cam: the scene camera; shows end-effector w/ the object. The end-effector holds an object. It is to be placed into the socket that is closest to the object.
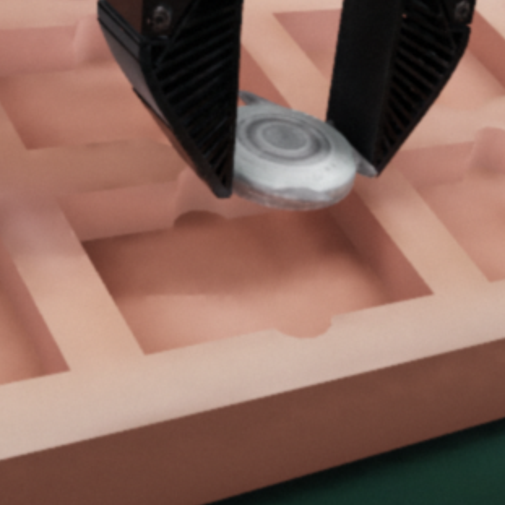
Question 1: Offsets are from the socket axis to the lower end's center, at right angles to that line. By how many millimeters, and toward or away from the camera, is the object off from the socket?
24.0 mm away from the camera.
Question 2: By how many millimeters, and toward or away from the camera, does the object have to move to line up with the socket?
24.0 mm toward the camera.
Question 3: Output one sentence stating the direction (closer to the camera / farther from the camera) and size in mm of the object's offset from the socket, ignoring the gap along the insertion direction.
The object is 24.0 mm farther from the camera.
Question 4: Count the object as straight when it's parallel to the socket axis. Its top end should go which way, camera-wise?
Toward the camera.
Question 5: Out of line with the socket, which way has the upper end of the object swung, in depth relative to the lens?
Away from the lens
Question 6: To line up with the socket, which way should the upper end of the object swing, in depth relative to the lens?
Toward the lens
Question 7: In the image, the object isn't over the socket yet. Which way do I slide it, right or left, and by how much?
Left, 4.7 mm
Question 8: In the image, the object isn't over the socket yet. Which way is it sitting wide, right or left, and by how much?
Right, 4.7 mm
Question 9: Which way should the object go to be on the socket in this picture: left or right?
left
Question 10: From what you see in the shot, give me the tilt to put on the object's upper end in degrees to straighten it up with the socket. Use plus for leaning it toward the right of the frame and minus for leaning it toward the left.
-2°
